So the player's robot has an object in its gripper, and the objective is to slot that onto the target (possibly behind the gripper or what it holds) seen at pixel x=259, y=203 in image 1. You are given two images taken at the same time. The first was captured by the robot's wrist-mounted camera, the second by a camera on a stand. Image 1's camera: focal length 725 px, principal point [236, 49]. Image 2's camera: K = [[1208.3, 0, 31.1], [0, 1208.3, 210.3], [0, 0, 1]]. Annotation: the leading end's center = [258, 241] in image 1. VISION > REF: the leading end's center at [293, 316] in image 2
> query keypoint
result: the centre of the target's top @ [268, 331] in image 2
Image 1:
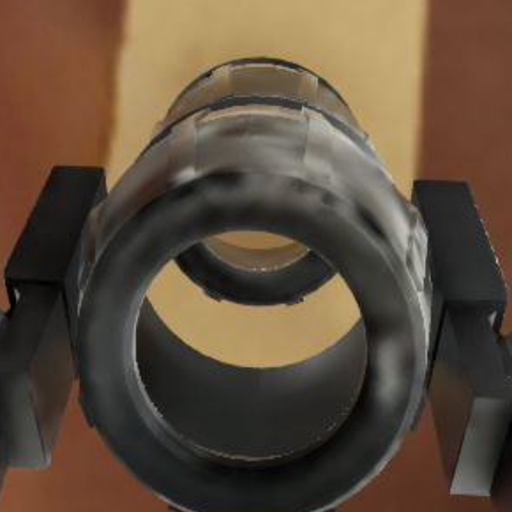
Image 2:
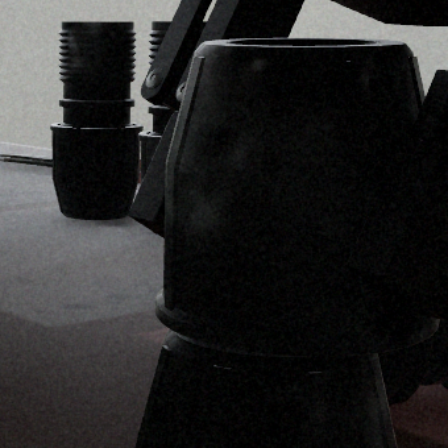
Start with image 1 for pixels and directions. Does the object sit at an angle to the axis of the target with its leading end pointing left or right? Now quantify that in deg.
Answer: 1° right
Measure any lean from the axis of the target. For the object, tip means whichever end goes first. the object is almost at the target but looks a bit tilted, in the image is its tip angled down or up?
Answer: its tip is angled down.
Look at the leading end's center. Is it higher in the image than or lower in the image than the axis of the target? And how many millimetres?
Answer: 5.7 mm lower
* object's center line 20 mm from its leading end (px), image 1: [255, 276]
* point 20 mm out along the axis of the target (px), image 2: [272, 213]
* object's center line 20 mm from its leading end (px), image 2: [297, 199]
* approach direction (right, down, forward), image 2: [0.00, 0.99, 0.15]
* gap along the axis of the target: 1.9 mm
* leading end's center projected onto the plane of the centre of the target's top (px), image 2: [293, 326]
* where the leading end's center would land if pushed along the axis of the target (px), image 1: [258, 238]
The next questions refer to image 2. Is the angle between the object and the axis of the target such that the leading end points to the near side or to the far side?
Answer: far side
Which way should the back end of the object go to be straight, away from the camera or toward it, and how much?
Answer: Away from the camera, 2 degrees.
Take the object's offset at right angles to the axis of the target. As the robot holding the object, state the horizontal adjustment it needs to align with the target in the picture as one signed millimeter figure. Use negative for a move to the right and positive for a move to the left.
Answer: +3.9 mm
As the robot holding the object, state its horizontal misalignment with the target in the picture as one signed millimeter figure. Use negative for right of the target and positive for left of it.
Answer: -3.9 mm
